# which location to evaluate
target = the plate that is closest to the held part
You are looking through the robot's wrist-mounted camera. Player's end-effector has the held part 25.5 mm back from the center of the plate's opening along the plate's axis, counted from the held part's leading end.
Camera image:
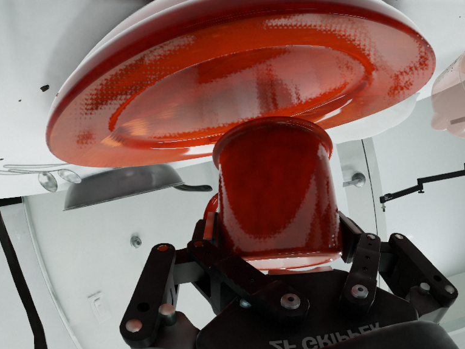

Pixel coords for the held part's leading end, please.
(273, 156)
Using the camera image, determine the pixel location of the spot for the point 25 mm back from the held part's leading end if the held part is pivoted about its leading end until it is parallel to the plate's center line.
(280, 188)
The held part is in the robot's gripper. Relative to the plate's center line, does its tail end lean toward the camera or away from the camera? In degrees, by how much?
31 deg toward
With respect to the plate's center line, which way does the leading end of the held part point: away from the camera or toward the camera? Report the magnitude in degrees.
31 deg away
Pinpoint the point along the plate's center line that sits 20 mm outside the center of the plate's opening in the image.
(242, 154)
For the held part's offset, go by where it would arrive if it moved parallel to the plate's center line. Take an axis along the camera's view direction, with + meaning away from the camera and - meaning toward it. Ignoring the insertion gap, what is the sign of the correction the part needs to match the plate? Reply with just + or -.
-
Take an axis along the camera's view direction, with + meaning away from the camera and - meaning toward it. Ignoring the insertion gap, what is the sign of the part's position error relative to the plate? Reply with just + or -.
+
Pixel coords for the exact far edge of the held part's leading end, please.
(272, 183)
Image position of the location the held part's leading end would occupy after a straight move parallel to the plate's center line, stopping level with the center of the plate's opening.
(265, 124)
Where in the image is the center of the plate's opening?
(235, 127)
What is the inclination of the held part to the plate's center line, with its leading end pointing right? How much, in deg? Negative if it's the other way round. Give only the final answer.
8
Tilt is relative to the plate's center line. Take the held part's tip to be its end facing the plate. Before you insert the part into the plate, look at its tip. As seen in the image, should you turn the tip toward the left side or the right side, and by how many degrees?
The left side, 8 degrees
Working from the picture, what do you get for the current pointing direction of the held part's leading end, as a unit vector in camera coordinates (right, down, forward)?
[0.01, -0.88, 0.48]
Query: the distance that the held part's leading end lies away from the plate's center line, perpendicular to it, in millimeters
26
